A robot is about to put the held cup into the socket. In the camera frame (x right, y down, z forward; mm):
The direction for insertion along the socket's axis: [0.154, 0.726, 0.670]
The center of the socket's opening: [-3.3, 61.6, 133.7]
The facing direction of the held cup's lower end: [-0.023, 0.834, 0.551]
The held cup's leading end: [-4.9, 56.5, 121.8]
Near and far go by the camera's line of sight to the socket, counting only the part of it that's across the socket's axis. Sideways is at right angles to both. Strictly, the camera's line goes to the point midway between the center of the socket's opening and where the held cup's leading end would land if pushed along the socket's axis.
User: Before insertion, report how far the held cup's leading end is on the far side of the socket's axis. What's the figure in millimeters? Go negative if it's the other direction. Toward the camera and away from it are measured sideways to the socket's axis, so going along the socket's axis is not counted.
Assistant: -5
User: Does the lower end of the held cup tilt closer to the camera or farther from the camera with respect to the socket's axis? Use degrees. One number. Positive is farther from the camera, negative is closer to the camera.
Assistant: -4
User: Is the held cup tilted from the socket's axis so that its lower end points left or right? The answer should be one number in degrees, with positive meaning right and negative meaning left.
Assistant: -13
